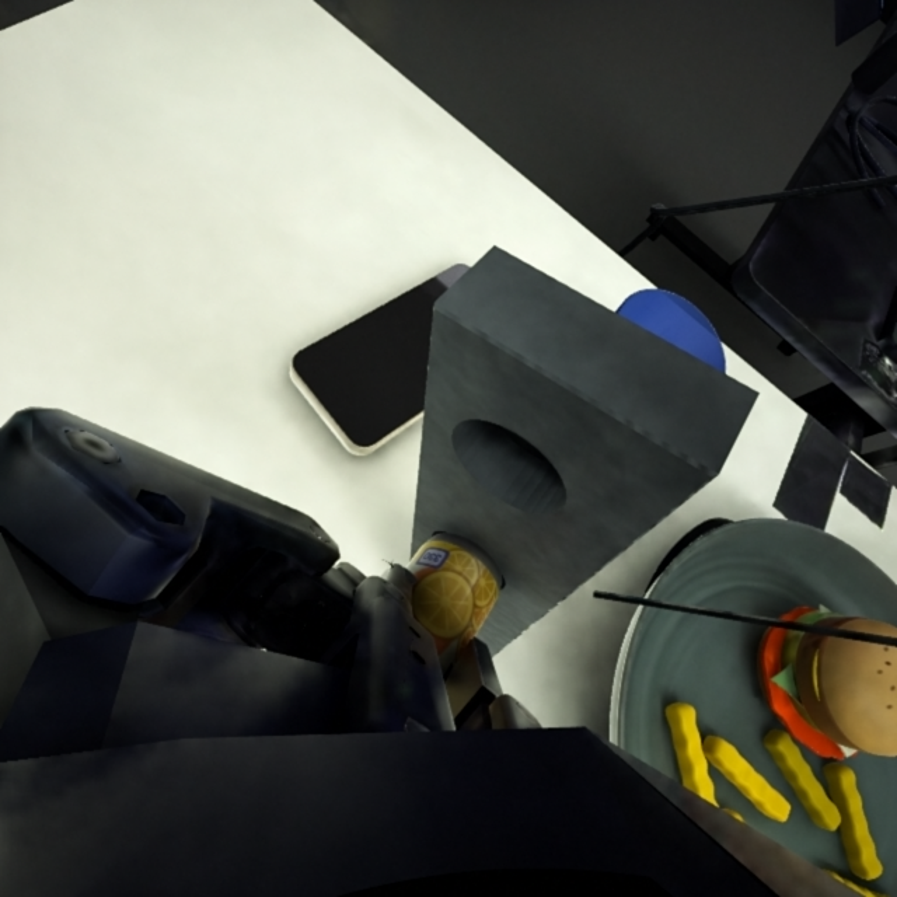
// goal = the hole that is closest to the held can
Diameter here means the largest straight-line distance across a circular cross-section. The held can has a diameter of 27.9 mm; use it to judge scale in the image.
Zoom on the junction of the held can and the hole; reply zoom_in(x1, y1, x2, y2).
zoom_in(400, 480, 560, 640)
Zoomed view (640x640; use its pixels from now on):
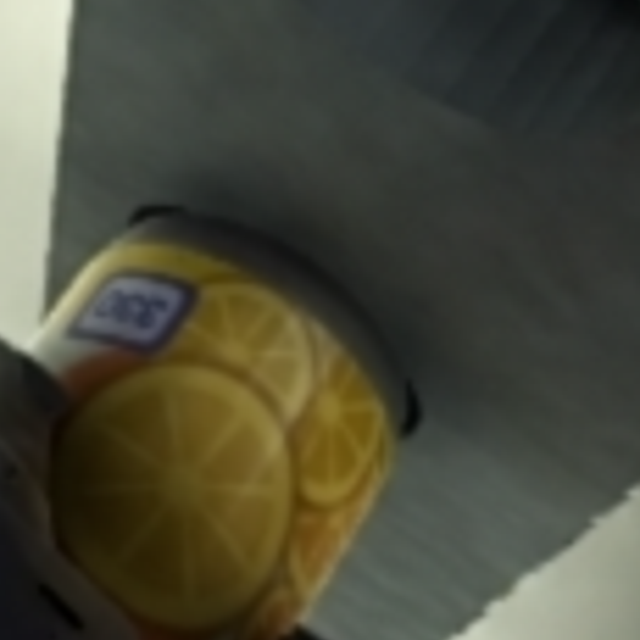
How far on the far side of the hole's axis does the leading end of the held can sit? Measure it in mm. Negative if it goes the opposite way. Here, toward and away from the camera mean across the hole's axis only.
-6.5
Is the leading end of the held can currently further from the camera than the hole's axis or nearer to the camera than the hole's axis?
Nearer
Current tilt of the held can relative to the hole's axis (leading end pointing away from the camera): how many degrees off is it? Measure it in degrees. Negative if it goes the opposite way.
14.2
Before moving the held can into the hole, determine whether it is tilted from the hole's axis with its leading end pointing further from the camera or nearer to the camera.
Further
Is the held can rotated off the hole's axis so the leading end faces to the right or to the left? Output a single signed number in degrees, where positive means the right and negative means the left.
-1.8
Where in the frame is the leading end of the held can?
[259, 334]
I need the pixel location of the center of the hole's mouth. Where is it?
[271, 323]
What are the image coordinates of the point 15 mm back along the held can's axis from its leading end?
[161, 480]
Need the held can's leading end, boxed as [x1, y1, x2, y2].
[115, 207, 412, 454]
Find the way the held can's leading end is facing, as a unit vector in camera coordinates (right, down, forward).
[0.50, -0.57, 0.65]
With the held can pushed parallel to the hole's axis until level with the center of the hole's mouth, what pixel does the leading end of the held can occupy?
[283, 300]
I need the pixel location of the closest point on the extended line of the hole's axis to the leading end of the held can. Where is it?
[247, 356]
